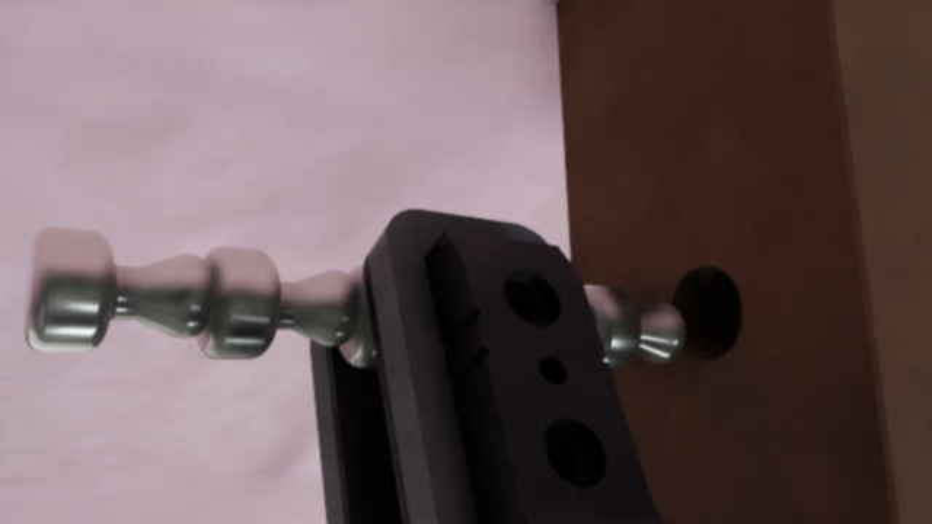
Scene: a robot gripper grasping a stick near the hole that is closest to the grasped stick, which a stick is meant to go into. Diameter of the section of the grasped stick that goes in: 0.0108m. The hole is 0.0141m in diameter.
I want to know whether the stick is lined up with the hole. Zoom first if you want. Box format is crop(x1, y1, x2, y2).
crop(590, 230, 800, 440)
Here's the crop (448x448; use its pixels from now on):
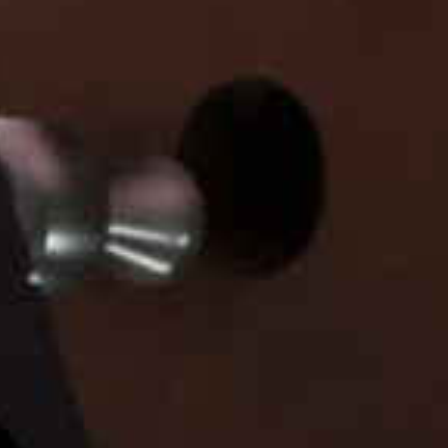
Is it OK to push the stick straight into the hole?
Not yet. Move the stick 3.0 mm toward the top of the picture and 1.9 mm to the near side. Then slide it straight in.
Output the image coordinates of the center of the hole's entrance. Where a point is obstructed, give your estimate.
[244, 178]
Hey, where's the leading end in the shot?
[169, 220]
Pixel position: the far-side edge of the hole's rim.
[172, 176]
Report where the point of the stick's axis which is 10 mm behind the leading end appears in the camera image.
[54, 215]
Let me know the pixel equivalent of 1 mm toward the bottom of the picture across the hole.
14.8
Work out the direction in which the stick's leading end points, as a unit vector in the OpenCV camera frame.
[0.86, 0.08, 0.50]
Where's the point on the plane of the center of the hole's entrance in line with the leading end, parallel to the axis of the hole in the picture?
[223, 222]
